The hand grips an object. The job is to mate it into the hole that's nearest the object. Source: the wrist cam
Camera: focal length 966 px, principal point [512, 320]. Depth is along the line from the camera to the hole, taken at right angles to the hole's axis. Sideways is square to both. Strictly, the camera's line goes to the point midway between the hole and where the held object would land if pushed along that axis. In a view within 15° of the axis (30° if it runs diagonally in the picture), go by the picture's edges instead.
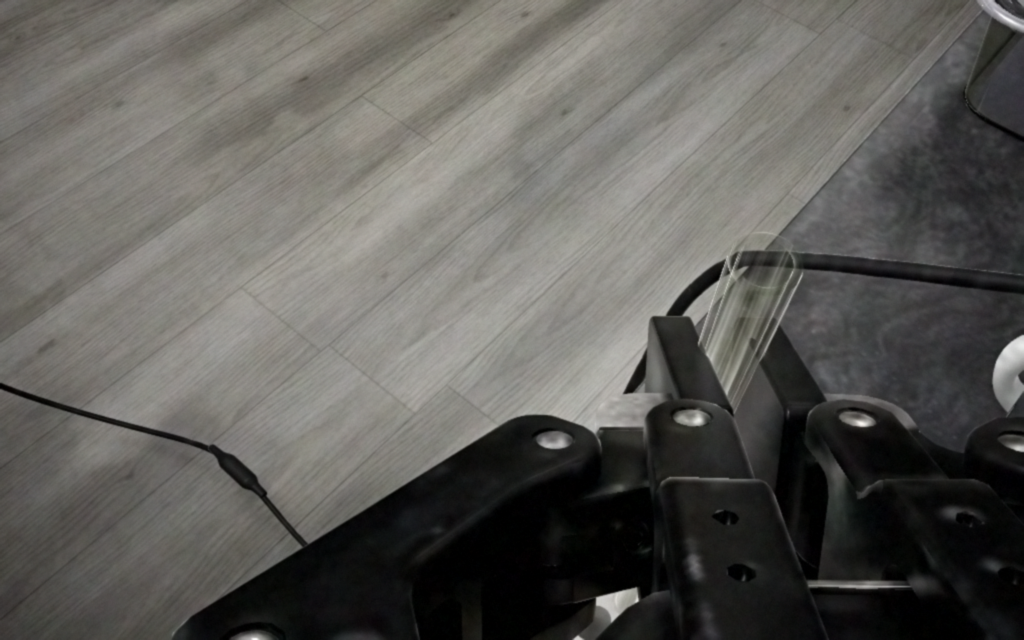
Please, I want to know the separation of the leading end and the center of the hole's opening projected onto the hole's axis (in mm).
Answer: 2.6 mm
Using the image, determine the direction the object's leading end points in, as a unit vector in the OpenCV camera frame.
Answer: [0.02, 0.48, 0.88]
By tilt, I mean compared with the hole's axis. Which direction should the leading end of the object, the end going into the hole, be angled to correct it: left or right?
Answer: right
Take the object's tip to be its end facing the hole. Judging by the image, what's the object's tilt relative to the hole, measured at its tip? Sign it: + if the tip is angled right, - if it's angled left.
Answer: -9°
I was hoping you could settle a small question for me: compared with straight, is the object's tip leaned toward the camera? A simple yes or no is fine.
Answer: No
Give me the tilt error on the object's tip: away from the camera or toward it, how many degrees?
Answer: Away from the camera, 24°
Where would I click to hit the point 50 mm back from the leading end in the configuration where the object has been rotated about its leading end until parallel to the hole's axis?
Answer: [585, 515]
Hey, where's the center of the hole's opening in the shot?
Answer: [592, 622]
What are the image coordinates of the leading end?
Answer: [628, 601]
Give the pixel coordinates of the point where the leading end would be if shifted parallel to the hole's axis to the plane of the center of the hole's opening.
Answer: [630, 605]
